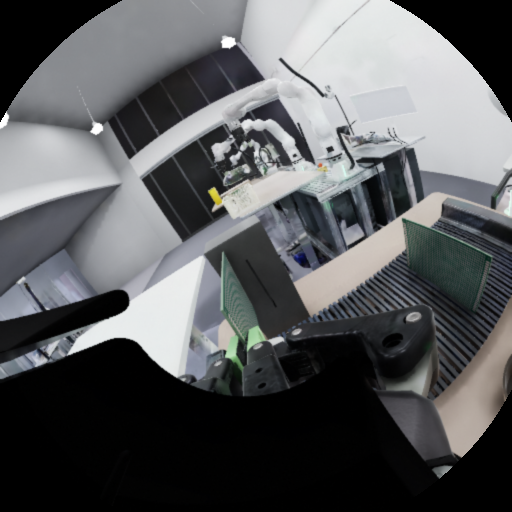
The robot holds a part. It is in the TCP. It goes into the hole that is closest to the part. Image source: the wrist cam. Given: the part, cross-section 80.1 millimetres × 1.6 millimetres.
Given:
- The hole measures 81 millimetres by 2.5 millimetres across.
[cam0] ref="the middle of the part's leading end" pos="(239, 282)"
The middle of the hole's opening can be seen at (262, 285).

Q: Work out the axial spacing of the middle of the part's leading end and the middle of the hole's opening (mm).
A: 6.3
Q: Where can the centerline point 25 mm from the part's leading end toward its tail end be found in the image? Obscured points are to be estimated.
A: (240, 291)
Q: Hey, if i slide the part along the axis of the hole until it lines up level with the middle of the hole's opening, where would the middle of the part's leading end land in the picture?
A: (238, 279)
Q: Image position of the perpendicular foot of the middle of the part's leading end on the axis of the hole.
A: (263, 288)
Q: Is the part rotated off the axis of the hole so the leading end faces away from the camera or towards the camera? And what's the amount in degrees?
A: 7° away
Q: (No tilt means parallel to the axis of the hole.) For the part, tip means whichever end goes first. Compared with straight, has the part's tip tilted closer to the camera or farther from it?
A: Farther from the camera.
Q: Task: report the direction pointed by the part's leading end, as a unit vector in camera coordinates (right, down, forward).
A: [-0.15, -0.27, 0.95]
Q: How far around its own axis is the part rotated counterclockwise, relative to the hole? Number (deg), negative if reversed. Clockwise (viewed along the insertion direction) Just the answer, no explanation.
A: -5
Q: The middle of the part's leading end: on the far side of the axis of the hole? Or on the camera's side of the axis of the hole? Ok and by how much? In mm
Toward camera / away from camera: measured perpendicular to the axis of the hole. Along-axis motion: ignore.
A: 17.5 mm to the camera's side
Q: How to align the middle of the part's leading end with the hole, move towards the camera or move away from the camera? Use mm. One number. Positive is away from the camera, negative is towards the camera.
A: +17.5
